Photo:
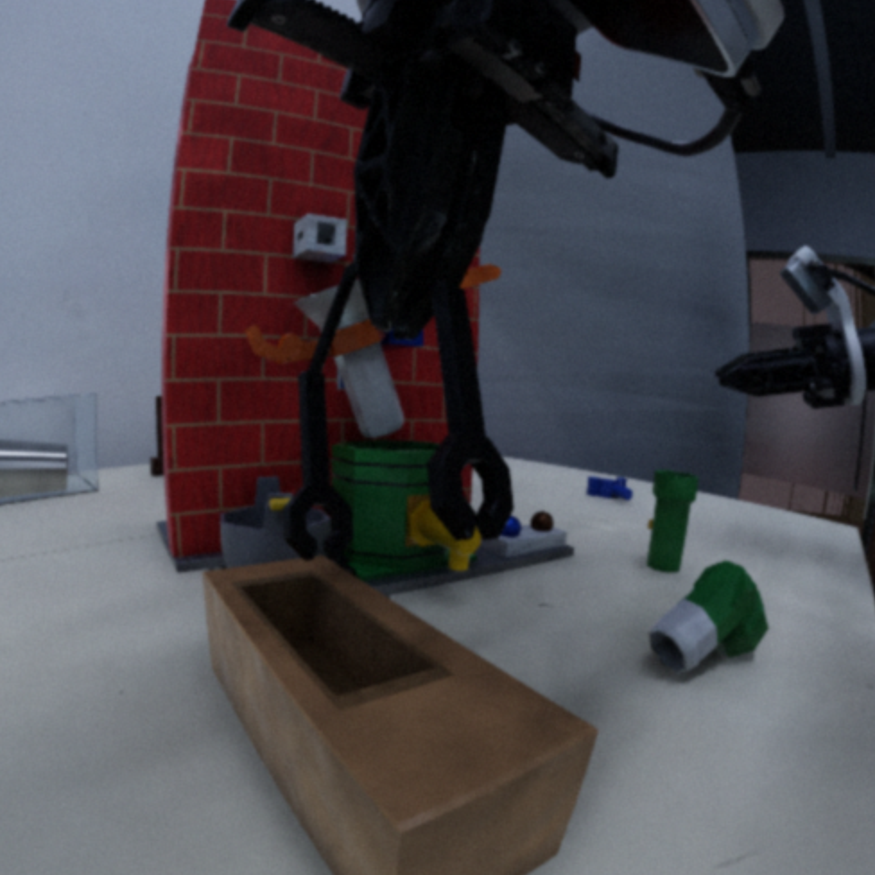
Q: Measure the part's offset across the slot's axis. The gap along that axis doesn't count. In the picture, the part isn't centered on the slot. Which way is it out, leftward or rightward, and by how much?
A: Rightward, 15.5 mm

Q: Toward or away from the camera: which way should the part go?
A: Away from the camera

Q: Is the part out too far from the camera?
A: No

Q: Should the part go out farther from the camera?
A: Yes

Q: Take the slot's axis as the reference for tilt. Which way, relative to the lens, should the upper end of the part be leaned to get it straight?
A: Toward the lens

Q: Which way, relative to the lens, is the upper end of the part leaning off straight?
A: Away from the lens

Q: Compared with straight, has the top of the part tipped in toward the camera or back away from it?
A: It has tipped 20 degrees back away from the camera.

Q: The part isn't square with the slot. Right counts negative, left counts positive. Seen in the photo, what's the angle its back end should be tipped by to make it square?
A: -5°
